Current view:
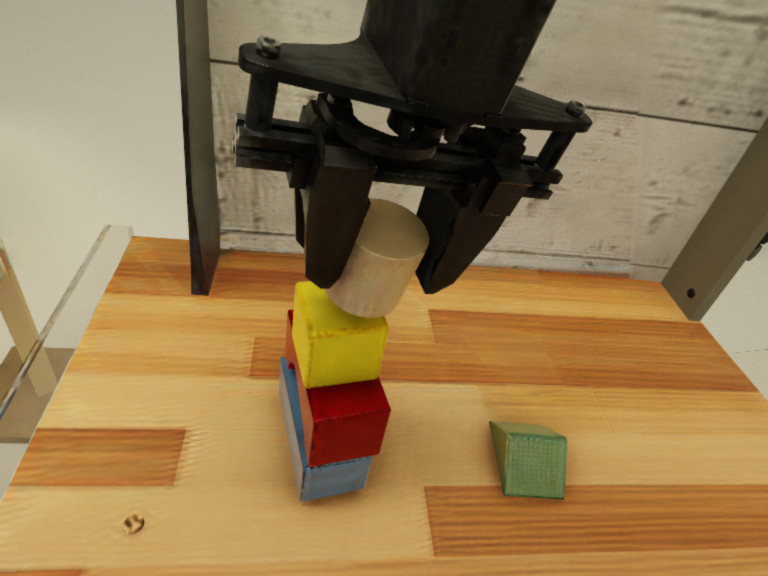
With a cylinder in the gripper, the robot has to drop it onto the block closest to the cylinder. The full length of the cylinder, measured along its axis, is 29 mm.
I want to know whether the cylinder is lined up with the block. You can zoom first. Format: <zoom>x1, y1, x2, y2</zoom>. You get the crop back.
<zoom>250, 180, 450, 380</zoom>
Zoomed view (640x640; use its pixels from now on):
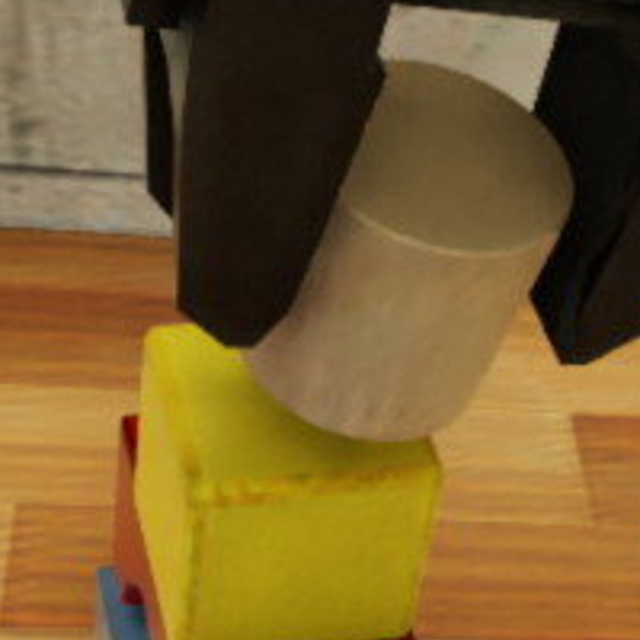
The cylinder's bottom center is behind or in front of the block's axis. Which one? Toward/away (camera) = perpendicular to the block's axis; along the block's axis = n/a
Behind
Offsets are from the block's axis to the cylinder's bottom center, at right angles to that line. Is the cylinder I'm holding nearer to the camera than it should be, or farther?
It's farther than it should be.
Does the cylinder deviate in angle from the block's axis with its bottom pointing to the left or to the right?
Left
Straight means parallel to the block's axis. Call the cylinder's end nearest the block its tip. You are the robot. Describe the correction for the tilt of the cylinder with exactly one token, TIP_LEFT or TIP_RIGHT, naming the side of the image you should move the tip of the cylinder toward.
TIP_RIGHT
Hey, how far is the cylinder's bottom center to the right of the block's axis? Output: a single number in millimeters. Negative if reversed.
+6.6
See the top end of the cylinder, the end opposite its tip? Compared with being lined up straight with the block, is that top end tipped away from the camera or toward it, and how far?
Toward the camera, 5 degrees.
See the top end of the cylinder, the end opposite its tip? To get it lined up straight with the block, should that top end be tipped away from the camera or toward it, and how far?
Away from the camera, 5 degrees.
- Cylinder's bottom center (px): x=357, y=342
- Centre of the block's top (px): x=290, y=392
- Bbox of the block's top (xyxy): [142, 302, 448, 498]
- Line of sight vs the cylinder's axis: 46°
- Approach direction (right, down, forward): [-0.15, 0.76, 0.64]
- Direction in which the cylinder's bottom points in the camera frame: [-0.31, 0.66, 0.68]
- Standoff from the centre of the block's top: 7.3 mm
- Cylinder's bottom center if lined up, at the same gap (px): x=297, y=344
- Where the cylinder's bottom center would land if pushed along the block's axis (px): x=349, y=390
